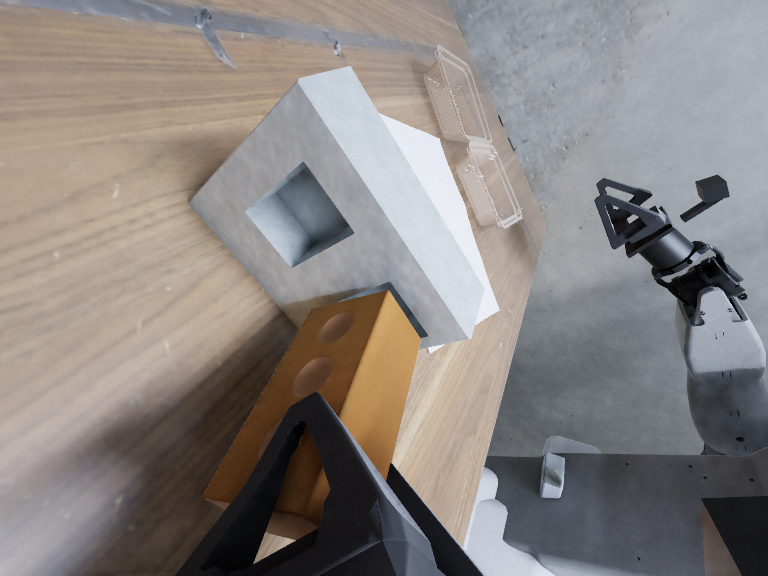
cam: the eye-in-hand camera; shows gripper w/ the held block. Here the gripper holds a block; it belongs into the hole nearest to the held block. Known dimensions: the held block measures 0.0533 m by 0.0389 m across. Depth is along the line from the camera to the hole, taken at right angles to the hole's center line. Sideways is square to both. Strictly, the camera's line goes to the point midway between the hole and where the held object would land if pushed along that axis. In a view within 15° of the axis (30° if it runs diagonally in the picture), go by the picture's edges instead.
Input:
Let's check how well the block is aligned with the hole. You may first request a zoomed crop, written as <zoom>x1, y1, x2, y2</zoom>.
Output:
<zoom>130, 140, 560, 570</zoom>
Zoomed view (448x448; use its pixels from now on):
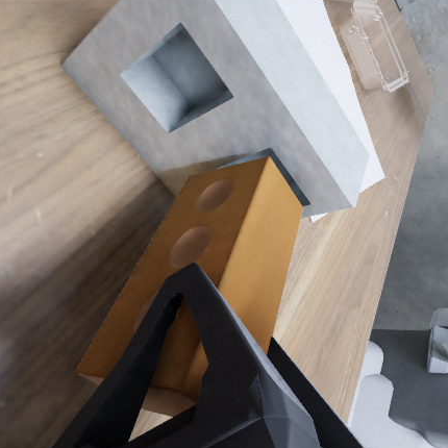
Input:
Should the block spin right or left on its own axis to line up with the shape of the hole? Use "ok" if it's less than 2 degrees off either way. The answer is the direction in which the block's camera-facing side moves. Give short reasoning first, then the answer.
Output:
Across its leading end, its midline runs from (226, 165) to (262, 213)
Matched to the hole, that would run from (222, 167) to (266, 212)
So it's rolled about 8° right
So: Left
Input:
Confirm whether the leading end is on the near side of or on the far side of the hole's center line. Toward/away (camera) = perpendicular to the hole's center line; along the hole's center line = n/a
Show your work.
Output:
Leading end at (245, 190), hole at (253, 188)
Gap along the axis ≈ 6.8 mm
Pushed straight in, it lands at (250, 182)
Its miss has a component of 3.2 px to the near side
Scale that way ≈ 1.18 px/mm
Offset = 3.2 / 1.18 = 2.7 mm
So: Near side
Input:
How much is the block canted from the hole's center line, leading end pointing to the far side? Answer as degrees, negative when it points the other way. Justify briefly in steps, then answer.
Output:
If it were straight, the block would be seen about 50° from end-on
It's seen about 52° from end-on
Its back end leans 52 - 50 = 2° to the far side, so its leading end points to the near side
So: -2
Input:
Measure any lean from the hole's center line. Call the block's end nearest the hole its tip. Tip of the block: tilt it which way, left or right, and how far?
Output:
8° to the right
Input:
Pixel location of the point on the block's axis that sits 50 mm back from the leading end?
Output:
(211, 274)
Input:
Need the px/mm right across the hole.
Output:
1.8
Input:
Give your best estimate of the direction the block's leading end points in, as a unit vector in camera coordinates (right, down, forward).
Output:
[0.26, -0.67, 0.70]
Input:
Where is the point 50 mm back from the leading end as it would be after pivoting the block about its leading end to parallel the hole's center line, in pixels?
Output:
(198, 265)
